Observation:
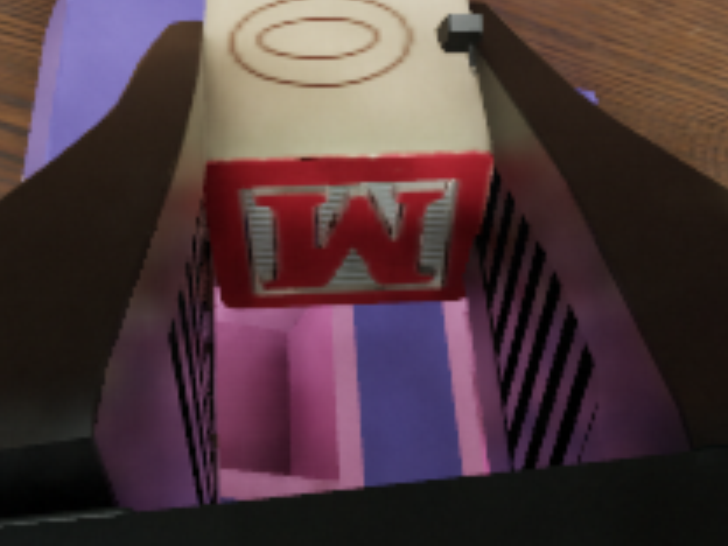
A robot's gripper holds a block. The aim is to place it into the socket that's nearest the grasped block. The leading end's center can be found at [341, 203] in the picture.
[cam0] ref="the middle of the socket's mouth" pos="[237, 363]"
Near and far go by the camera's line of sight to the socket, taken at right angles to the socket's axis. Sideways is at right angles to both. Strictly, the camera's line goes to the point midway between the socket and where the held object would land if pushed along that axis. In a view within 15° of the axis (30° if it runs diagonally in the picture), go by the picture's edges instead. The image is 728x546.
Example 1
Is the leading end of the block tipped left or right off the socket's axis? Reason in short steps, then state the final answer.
Leading end at [341, 203]
20 mm back along its center line: [339, 104]
If it were straight, that would be at [413, 115]
The difference has a component of 62.9 px left
At about 8.69 px/mm, that's 62.9 / 8.69 = 7.2 mm
Its rear end leans asin(7.2 / 20) = 21° that way, so its leading end points right
Final answer: right

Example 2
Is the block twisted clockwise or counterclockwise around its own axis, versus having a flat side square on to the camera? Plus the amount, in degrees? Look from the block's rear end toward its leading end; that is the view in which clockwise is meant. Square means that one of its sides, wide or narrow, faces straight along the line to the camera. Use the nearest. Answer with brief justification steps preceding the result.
Across its leading end, its midline runs from [225, 207] to [456, 198]
Square to the camera, that would run from [225, 204] to [457, 201]
So it's rolled about 2° counterclockwise
Final answer: counterclockwise, 2 degrees

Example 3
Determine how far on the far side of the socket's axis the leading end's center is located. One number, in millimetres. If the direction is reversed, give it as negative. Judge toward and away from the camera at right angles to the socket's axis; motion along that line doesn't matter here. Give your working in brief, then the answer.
Leading end at [341, 203], socket at [237, 363]
Gap along the axis ≈ 37.5 mm
Pushed straight in, it lands at [238, 326]
Its miss has a component of 28.0 px farther from the camera
Scale that way ≈ 5.76 px/mm
Offset = 28.0 / 5.76 = 4.9 mm
Final answer: 4.9

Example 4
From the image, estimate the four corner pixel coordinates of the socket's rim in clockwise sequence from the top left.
[141, 252], [330, 285], [339, 481], [126, 458]

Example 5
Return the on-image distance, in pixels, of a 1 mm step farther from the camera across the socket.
5.9

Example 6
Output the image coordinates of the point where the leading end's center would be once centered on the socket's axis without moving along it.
[343, 243]
